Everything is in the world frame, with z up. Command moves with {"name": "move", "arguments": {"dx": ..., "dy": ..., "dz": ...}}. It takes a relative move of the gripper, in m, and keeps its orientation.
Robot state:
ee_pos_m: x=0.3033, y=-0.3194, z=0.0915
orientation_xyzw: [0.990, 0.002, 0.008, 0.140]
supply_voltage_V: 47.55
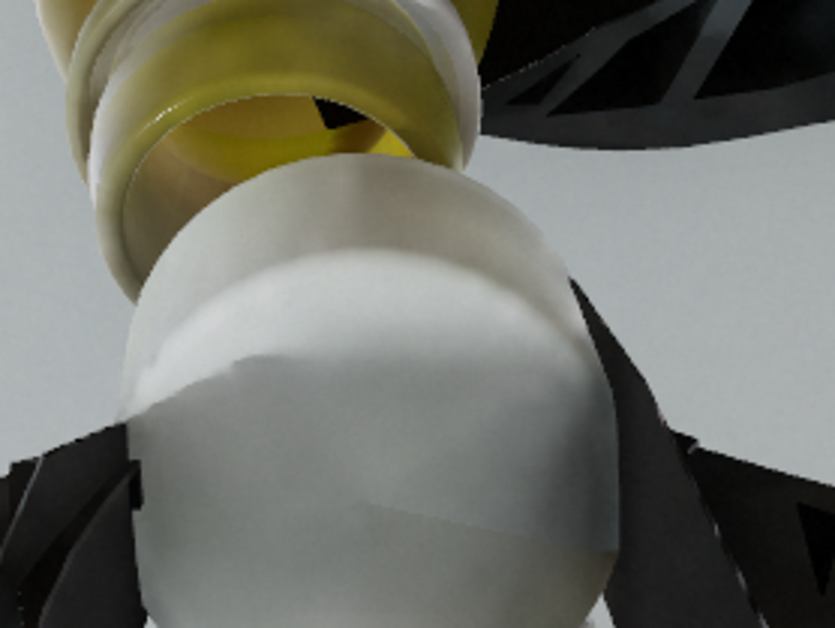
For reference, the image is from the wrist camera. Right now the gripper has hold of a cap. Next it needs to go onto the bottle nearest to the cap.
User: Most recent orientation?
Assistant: [0.990, 0.002, 0.008, 0.140]
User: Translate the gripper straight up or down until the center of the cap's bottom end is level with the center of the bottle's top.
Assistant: {"name": "move", "arguments": {"dx": 0.0000, "dy": 0.0000, "dz": -0.0092}}
